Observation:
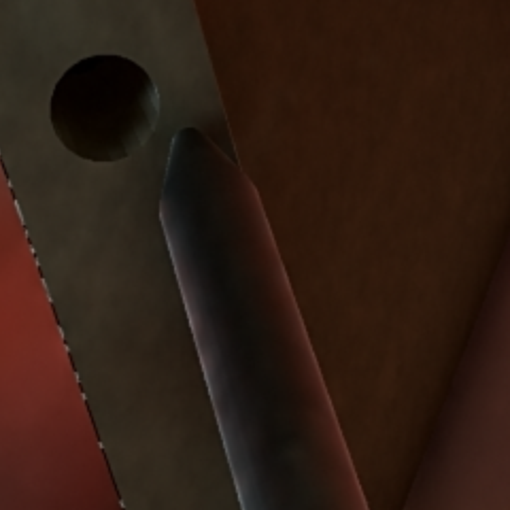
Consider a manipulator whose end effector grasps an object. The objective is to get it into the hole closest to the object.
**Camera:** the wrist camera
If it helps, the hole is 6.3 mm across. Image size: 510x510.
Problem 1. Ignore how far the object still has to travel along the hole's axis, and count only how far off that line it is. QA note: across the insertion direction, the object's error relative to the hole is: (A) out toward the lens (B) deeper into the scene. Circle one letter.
B
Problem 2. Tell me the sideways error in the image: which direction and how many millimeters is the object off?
Right, 4 mm
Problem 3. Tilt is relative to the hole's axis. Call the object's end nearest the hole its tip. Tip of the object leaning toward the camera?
Yes
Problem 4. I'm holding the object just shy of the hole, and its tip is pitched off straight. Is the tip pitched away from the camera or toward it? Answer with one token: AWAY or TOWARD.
TOWARD
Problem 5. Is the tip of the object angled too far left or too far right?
Too far right
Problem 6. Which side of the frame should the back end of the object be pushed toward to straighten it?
Right
